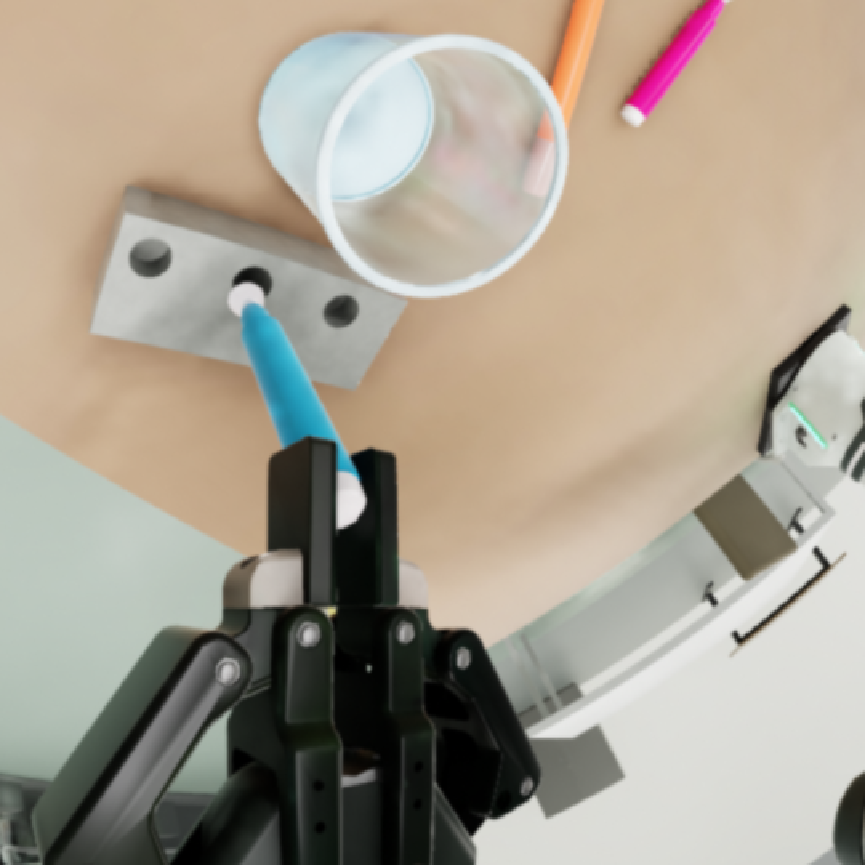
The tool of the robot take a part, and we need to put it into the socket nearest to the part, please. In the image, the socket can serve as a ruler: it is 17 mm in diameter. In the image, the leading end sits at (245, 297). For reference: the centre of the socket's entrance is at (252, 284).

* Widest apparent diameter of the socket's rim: 41 px
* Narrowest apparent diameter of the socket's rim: 35 px
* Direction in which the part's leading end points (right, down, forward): [-0.28, -0.63, 0.72]
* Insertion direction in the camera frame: [-0.29, -0.69, 0.66]
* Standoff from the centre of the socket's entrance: 2.9 mm
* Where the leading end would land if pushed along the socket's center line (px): (244, 294)

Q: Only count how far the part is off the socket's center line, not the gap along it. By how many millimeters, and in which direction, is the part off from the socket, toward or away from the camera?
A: 2.7 mm away from the camera

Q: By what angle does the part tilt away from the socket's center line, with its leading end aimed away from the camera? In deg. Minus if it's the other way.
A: 5

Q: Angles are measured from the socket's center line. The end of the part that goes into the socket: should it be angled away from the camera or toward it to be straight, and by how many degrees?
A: Toward the camera, 5°
